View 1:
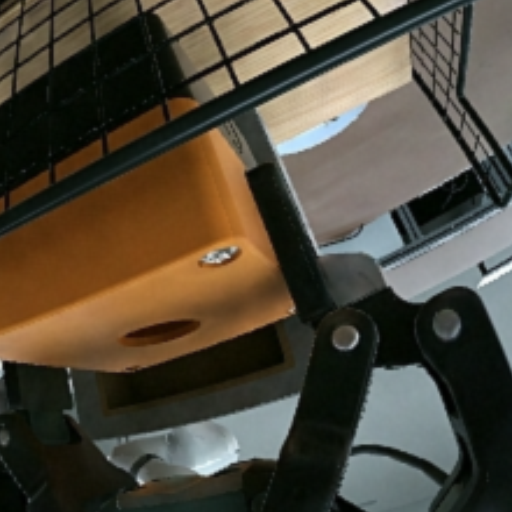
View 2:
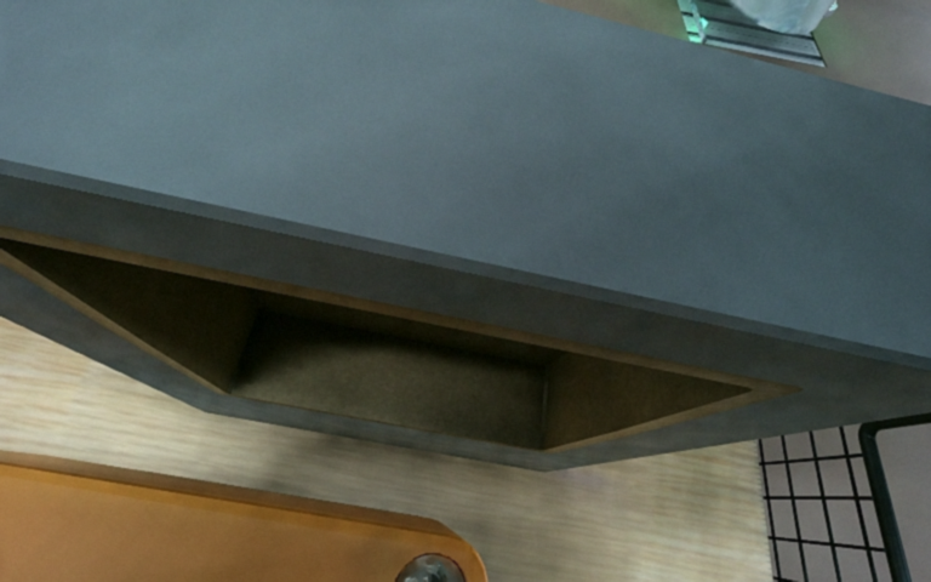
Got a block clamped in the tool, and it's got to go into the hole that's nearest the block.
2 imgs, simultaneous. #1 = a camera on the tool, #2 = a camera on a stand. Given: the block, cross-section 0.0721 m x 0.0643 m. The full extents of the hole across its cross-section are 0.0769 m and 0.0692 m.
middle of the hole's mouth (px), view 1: (170, 308)
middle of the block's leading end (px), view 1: (190, 259)
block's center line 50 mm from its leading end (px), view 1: (111, 212)
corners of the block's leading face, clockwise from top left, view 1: (99, 221), (247, 147), (313, 305), (130, 372)
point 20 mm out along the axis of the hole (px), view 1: (144, 299)
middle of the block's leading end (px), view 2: (244, 487)
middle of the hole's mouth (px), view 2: (391, 392)
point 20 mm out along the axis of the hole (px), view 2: (361, 526)
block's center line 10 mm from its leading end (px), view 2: (221, 557)
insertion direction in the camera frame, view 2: [0.15, -0.89, 0.44]
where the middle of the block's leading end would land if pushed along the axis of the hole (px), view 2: (280, 382)
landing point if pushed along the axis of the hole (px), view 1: (209, 270)

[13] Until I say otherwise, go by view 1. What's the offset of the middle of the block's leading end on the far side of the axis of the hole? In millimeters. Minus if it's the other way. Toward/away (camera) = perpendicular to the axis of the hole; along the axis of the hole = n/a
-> -9.4

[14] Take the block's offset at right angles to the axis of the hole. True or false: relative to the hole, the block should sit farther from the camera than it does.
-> True

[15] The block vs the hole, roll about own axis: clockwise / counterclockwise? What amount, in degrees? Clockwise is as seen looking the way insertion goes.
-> counterclockwise, 2 degrees

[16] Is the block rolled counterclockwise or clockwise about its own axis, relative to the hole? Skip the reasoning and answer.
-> counterclockwise

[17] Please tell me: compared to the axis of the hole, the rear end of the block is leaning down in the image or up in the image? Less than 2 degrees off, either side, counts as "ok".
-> ok

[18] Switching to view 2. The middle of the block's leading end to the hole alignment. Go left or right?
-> right
